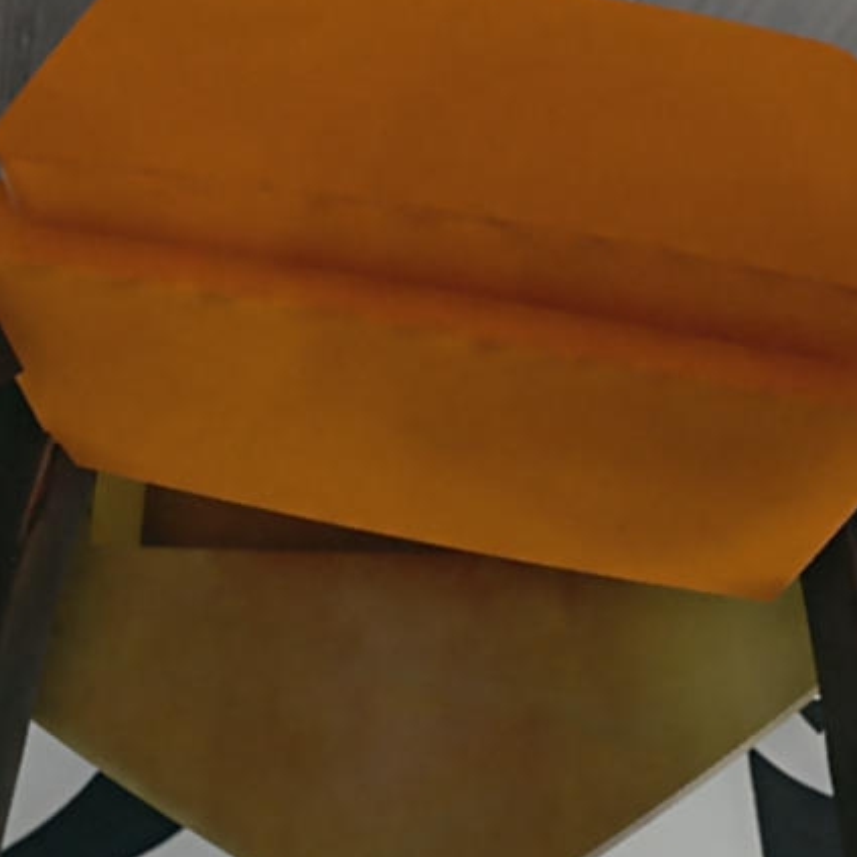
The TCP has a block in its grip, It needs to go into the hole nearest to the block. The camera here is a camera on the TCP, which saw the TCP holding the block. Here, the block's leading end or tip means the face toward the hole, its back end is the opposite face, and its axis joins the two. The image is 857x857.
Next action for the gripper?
Swing the block's back end 3° right and 10° towards the camera, pivoting on its leading end. Turn it 13° counterclockwise, as seen from its back end. Shift the block 2 mm left and 4 mm away from the camera. Then slide it straight in.
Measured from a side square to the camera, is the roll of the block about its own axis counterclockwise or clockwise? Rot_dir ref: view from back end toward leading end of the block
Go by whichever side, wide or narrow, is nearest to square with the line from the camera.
Clockwise
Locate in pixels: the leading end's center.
(442, 380)
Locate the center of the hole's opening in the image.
(417, 387)
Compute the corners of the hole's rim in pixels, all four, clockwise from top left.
(130, 246), (690, 254), (737, 544), (89, 544)
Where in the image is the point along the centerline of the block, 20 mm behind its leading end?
(454, 229)
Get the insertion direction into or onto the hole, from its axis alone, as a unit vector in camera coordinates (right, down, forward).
[-0.03, 0.45, 0.90]
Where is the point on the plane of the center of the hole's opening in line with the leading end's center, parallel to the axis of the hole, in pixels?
(433, 425)
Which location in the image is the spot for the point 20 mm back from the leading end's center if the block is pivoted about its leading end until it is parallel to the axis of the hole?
(463, 265)
